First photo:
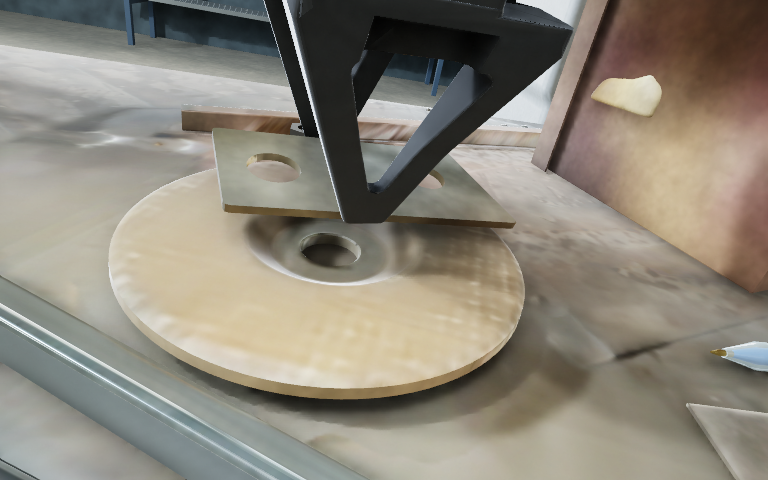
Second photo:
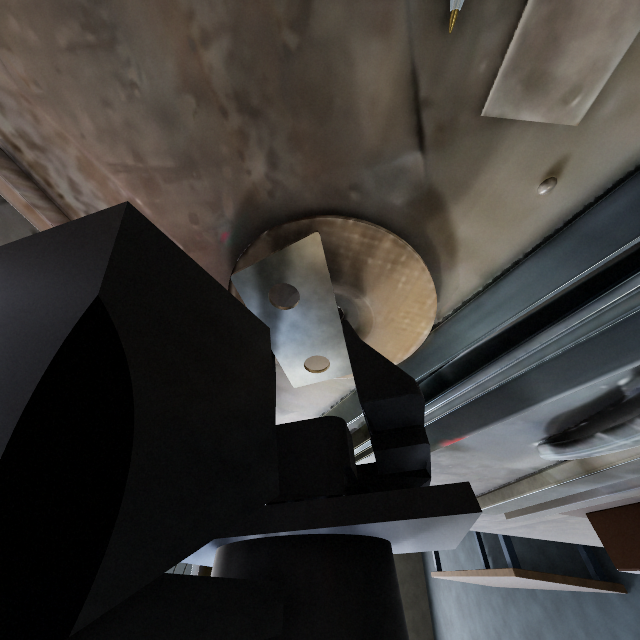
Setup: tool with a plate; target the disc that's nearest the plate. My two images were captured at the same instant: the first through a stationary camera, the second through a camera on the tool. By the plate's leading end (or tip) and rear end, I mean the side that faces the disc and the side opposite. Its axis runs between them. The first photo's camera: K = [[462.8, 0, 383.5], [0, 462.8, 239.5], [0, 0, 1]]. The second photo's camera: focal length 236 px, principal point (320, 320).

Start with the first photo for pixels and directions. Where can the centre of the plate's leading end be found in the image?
(365, 182)
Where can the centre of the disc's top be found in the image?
(333, 233)
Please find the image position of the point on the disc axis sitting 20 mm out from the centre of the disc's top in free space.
(340, 183)
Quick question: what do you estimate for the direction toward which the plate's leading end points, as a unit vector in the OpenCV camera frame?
[-0.26, 0.76, 0.60]
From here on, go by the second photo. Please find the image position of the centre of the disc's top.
(327, 321)
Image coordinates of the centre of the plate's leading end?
(303, 325)
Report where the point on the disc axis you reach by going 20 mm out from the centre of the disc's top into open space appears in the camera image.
(325, 342)
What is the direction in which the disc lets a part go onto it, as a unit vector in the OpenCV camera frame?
[0.11, -0.67, 0.73]
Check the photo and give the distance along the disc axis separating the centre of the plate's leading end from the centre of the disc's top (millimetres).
15.6 mm
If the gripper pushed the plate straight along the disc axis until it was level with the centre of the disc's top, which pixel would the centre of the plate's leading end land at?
(306, 310)
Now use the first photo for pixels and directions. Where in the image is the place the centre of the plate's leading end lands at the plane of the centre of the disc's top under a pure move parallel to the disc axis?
(359, 217)
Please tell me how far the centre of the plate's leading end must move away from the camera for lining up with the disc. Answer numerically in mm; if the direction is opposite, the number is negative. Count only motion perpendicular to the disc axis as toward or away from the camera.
-15.2
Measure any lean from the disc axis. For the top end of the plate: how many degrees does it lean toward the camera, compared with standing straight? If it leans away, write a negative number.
+8°
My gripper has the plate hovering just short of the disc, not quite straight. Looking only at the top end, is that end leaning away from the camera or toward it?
Toward the camera.
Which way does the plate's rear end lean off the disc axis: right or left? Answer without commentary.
right
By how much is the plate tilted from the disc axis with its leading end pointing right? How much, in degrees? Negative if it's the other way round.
-6
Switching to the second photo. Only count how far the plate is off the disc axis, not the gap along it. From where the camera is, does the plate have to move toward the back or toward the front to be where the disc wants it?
back
